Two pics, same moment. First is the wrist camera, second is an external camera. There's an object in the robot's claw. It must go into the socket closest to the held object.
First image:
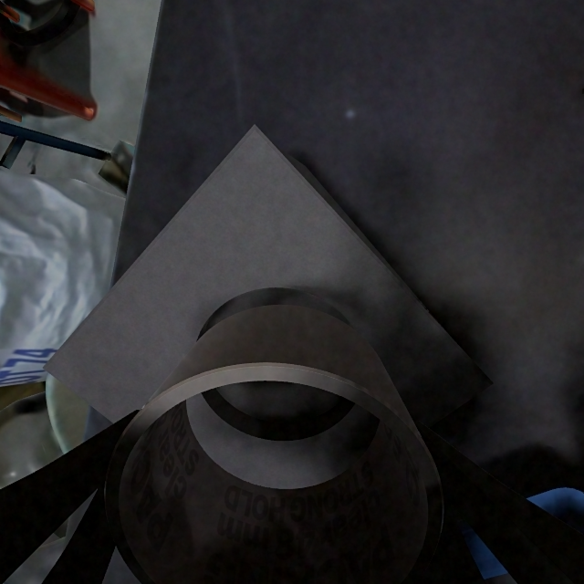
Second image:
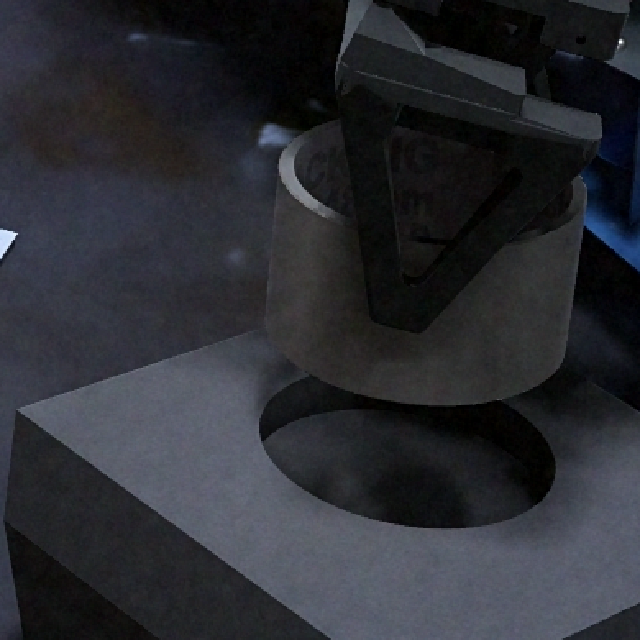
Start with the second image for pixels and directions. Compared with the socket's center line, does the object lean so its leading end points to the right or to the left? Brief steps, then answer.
Leading end at (415, 331)
30 mm back along its center line: (426, 235)
If it were straight, that would be at (433, 237)
The difference has a component of 6.7 px to the left
At about 3.64 px/mm, that's 6.7 / 3.64 = 1.8 mm
Its tail end leans asin(1.8 / 30) = 3° that way, so its leading end points to the right
Final answer: right
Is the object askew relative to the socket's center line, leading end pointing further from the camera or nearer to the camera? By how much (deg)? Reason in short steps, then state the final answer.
If it were straight, the object would be seen about 61° from end-on
It's seen about 62° from end-on
Its tail end leans 62 - 61 = 1° further from the camera, so its leading end points nearer to the camera
Final answer: 1 deg nearer
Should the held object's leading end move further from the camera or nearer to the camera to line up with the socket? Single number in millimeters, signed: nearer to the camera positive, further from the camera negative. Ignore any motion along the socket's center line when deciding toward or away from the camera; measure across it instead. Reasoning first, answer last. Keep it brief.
The second image: leading end at (415, 331), socket at (408, 445)
The first image: leading end at (282, 407), socket at (278, 370)
Let g be the gap along the axis, d the offset away from the second image's camera, and s the offset to the right in the second image
s ≈ -3.9 mm
In the second image it looks 31.5 mm out along the axis: 0.86 g + 0.51 d = 31.5
In the first image it looks 4.2 mm across the axis (right is positive): 1.0 d + 0.06 s = 4.2
Solving: g = 34.0 mm, d = 4.4 mm
Final answer: 4.4
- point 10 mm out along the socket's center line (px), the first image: (276, 381)
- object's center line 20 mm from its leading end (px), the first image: (279, 442)
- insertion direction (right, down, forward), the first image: [0.05, -0.29, 0.96]
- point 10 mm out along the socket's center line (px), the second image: (413, 415)
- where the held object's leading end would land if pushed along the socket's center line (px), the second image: (396, 434)
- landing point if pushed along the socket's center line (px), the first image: (288, 364)
